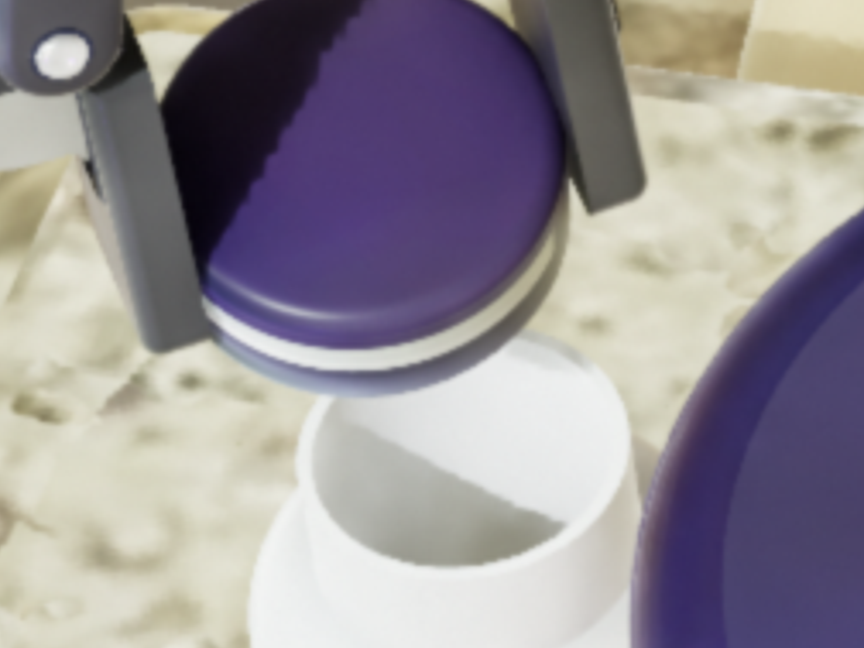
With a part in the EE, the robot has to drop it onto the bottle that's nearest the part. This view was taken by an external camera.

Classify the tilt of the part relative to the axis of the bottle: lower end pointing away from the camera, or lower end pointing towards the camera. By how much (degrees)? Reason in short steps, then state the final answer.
If it were straight, the part would be seen about 44° from end-on
It's seen about 30° from end-on
Its top leans 44 - 30 = 14° towards the camera, so its lower end points away from the camera
Final answer: 14° away
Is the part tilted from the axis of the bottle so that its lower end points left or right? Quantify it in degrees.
1° left
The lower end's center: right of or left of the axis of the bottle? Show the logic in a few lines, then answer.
Lower end at (366, 219), bottle at (462, 448)
Gap along the axis ≈ 32.9 mm
Pushed straight on, it lands at (406, 438)
Its miss has a component of 52.5 px left
Scale that way ≈ 9.85 px/mm
Offset = 52.5 / 9.85 = 5.3 mm
Final answer: Left
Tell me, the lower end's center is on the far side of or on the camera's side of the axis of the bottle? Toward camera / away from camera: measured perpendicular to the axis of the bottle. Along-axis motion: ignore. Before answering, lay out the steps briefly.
Lower end at (366, 219), bottle at (462, 448)
Gap along the axis ≈ 32.9 mm
Pushed straight on, it lands at (406, 438)
Its miss has a component of 19.7 px away from the camera
Scale that way ≈ 7.46 px/mm
Offset = 19.7 / 7.46 = 2.6 mm
Final answer: Far side
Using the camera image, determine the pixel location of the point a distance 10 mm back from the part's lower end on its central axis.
(358, 167)
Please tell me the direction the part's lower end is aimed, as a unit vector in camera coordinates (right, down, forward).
[0.08, 0.53, 0.84]
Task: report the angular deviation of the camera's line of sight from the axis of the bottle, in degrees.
41
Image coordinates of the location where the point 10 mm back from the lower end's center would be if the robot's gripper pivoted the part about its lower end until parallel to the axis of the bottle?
(353, 148)
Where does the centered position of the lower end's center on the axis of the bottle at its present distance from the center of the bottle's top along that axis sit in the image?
(423, 229)
